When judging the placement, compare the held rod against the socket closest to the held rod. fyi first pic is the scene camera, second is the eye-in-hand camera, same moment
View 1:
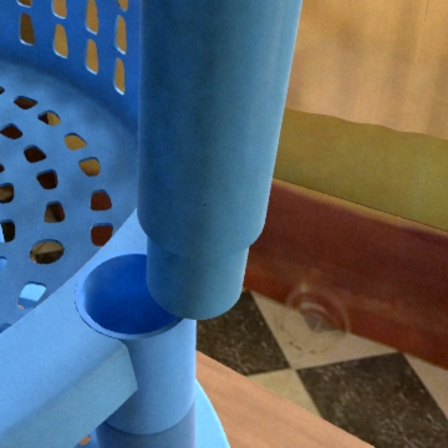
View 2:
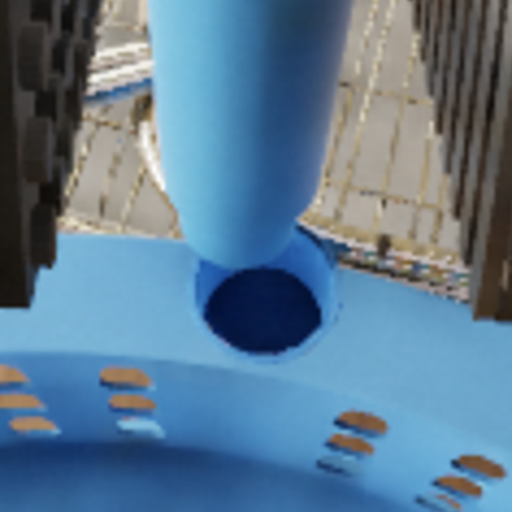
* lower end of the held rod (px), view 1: [193, 283]
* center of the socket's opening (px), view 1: [134, 292]
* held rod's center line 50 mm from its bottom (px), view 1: [214, 54]
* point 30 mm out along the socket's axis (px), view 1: [123, 167]
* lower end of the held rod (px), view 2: [238, 214]
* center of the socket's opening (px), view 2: [264, 289]
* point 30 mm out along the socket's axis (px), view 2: [268, 237]
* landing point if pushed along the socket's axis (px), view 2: [238, 220]
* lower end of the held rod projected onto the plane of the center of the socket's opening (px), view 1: [194, 295]

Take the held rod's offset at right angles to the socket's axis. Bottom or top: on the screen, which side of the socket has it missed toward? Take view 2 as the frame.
top

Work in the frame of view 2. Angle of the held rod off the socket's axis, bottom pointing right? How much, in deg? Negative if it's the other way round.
-1

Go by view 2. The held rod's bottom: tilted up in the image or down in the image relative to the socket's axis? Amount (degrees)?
down, 5 degrees

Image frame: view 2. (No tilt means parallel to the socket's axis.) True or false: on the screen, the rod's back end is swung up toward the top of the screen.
True

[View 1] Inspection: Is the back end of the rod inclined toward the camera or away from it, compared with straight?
The back end is inclined 3° toward the camera.

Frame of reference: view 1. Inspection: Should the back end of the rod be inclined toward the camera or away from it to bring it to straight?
The back end should be inclined 3° away from the camera.
